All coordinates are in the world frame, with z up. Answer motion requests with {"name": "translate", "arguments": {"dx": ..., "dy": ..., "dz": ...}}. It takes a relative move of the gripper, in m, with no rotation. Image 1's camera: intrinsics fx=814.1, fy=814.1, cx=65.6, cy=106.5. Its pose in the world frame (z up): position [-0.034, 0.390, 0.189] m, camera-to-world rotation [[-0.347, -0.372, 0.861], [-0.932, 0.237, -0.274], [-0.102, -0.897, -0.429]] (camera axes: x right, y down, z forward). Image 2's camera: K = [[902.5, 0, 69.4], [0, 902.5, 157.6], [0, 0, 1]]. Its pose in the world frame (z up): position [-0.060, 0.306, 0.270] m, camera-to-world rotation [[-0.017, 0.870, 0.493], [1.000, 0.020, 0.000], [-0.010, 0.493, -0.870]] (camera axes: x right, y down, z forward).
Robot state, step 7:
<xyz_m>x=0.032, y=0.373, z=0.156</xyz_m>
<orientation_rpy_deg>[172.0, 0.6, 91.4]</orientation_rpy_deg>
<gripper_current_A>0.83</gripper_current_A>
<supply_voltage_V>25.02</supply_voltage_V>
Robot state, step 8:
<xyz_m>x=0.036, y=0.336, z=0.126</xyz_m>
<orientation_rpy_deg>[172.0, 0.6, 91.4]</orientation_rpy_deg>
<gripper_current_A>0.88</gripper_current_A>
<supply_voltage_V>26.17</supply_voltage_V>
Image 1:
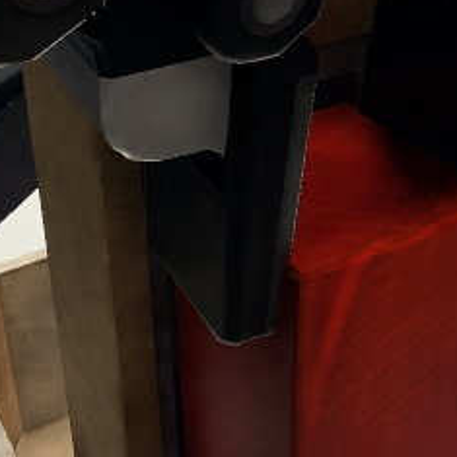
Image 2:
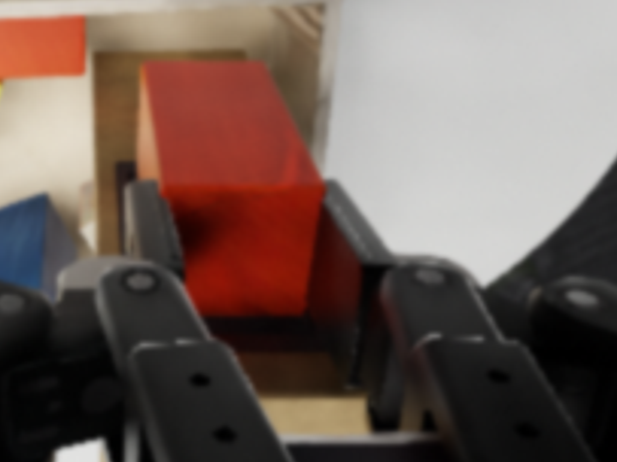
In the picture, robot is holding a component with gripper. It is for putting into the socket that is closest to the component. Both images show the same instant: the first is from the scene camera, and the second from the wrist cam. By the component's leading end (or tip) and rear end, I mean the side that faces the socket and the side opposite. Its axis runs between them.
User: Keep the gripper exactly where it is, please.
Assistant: {"name": "translate", "arguments": {"dx": 0.000, "dy": 0.000, "dz": 0.000}}
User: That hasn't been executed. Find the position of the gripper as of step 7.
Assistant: x=0.032, y=0.373, z=0.156
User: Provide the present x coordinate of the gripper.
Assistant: 0.036 m
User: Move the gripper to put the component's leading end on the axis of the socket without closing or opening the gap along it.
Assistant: {"name": "translate", "arguments": {"dx": 0.000, "dy": -0.001, "dz": 0.002}}
